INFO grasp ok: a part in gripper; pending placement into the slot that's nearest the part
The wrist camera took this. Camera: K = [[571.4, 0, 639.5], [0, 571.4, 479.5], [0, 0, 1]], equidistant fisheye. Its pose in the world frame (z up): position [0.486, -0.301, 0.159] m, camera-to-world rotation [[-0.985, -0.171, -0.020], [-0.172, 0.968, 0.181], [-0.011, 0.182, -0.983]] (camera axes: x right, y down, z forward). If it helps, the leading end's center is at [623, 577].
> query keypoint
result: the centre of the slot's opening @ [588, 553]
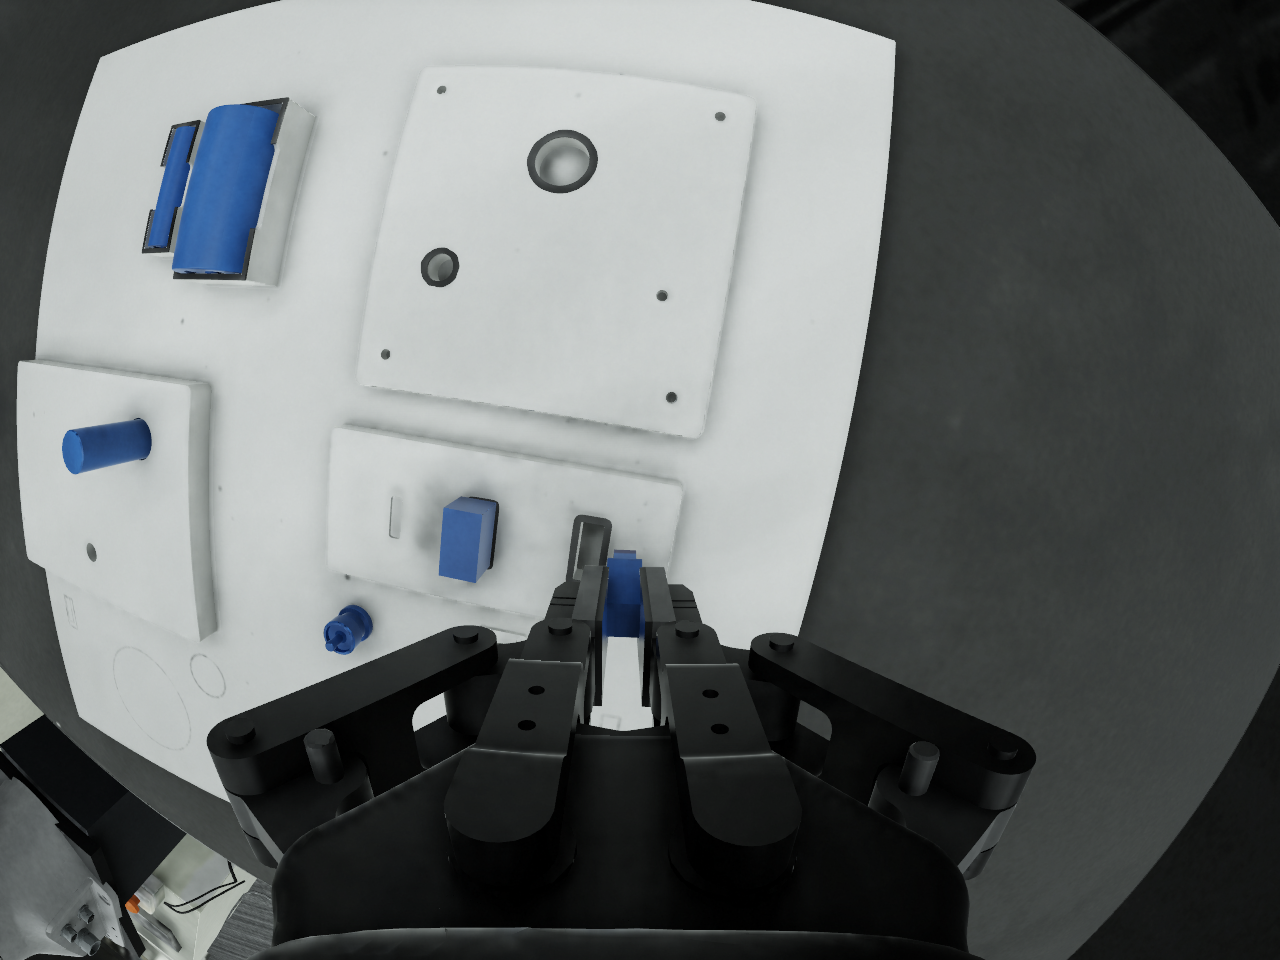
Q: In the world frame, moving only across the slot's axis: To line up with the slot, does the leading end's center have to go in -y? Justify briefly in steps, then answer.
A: Move right ≈ -12.0 mm, along [-1.00, 0.04, 0.00]
Move away from the camera ≈ -1.9 mm, along [0.04, 1.00, 0.00]
y: -12.0 × 0.04 + -1.9 × 1.0 = -2.4 mm
=> yes
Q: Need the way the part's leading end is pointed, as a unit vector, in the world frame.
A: [0.04, -0.07, -1.00]
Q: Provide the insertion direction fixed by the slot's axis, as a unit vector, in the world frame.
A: [0.00, 0.00, -1.00]
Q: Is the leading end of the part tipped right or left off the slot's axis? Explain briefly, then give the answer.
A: Leading end at [623, 577]
20 mm back along its center line: [623, 609]
If it were straight, that would be at [620, 604]
The difference has a component of 3.4 px right
At about 3.83 px/mm, that's 3.4 / 3.83 = 0.9 mm
Its tail end leans asin(0.9 / 20) = 3° that way, so its leading end points left
=> left
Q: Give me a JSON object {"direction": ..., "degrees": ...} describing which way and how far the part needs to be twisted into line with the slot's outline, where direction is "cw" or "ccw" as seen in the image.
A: {"direction": "cw", "degrees": 7}
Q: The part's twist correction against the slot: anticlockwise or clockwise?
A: The twist correction is clockwise.
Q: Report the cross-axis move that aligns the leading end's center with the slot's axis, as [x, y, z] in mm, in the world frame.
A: [11.9, -2.4, 0.0]
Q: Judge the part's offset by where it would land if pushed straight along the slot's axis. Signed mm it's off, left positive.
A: -12.0 mm
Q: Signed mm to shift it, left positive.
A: 12.0 mm
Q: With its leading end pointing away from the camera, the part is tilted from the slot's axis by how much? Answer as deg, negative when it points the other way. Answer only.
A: -4
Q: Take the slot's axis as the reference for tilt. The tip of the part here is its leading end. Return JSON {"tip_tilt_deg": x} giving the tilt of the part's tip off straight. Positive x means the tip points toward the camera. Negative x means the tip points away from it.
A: {"tip_tilt_deg": 4}
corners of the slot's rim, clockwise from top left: [581, 521], [605, 525], [595, 584], [572, 579]
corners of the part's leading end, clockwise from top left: [613, 549], [636, 550], [633, 604], [611, 604]
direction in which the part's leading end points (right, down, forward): [-0.02, -0.26, 0.97]
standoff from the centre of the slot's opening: 9.7 mm
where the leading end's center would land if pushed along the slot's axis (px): [625, 566]
